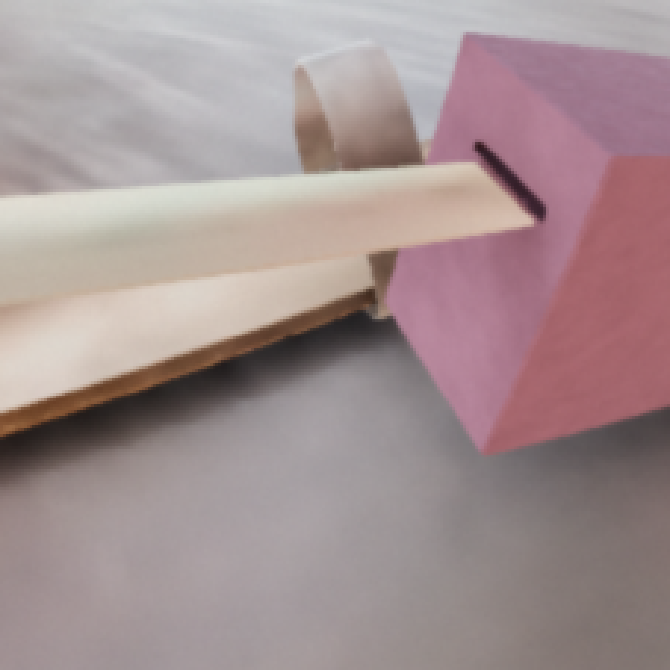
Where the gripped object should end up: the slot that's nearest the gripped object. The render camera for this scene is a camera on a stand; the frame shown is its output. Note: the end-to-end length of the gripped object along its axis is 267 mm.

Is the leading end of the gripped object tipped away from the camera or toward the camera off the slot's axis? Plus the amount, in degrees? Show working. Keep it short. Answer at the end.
Leading end at (503, 192)
30 mm back along its center line: (223, 223)
If it were straight, that would be at (225, 197)
The difference has a component of 4.1 px away from the camera
At about 2.98 px/mm, that's 4.1 / 2.98 = 1.4 mm
Its rear end leans asin(1.4 / 30) = 3° that way, so its leading end points toward the camera
=> 3 degrees toward
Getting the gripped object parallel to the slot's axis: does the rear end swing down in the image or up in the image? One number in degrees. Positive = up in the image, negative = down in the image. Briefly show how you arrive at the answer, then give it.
Leading end at (503, 192)
30 mm back along its center line: (223, 223)
If it were straight, that would be at (225, 197)
The difference has a component of 26.7 px down in the image
At about 11.24 px/mm, that's 26.7 / 11.24 = 2.4 mm
Its rear end leans asin(2.4 / 30) = 5° that way, so its leading end points up in the image
=> +5
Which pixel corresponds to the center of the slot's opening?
(508, 176)
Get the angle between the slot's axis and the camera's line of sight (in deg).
54
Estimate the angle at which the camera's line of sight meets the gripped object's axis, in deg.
57
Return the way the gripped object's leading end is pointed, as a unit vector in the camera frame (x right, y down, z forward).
[0.88, -0.08, 0.47]
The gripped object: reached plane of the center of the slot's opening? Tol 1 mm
Yes
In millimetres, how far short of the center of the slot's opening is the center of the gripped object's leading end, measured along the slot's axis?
0.5 mm
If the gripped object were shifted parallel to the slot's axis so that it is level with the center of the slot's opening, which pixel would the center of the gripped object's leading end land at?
(507, 192)
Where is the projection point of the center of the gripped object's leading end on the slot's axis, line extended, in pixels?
(505, 176)
